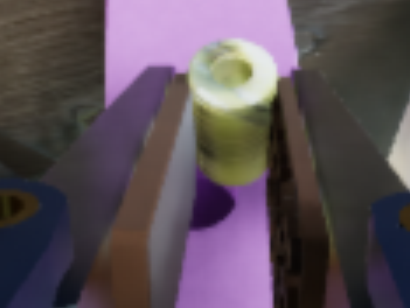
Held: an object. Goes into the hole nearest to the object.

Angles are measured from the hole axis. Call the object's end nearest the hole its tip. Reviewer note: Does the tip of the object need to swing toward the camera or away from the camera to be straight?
The tip needs to swing 4.6° away from the camera.
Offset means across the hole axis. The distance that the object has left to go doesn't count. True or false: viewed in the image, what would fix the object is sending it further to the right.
False
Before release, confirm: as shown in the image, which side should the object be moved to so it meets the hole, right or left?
Left
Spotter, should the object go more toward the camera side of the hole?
Yes
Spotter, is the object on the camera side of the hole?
No
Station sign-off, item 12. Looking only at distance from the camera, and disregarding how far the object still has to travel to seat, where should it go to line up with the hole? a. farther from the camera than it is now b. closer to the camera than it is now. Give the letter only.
b
